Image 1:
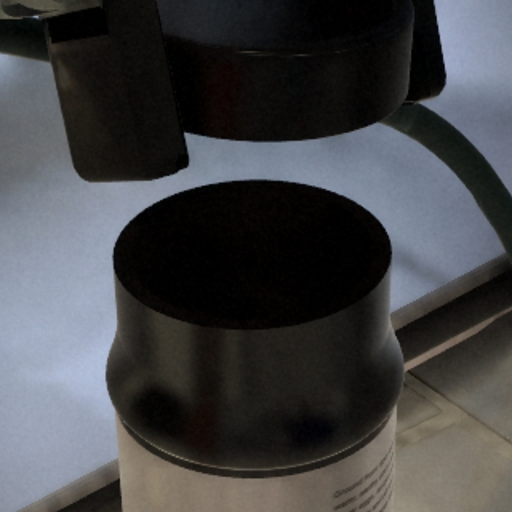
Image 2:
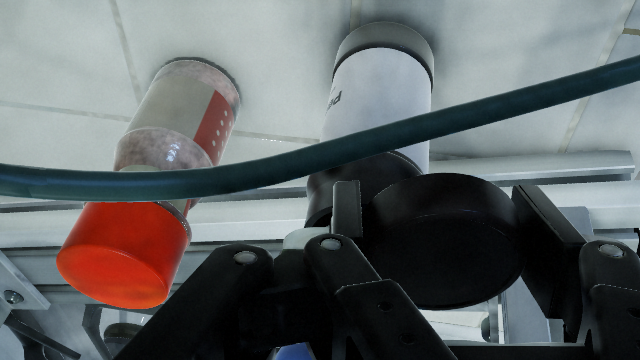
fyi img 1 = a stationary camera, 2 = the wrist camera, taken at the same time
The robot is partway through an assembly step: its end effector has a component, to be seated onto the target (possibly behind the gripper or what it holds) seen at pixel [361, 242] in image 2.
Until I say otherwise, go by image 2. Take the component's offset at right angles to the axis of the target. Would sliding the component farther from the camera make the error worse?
No
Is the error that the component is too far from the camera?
No
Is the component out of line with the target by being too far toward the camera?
Yes
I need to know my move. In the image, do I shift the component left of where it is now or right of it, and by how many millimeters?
Left of it, 22.8 mm
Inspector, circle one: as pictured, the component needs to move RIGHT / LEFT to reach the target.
Left
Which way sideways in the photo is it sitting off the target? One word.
right
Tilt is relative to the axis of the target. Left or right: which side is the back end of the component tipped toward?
Right
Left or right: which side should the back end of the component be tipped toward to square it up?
Left
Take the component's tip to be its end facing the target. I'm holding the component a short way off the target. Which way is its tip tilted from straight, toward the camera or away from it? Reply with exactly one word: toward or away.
away
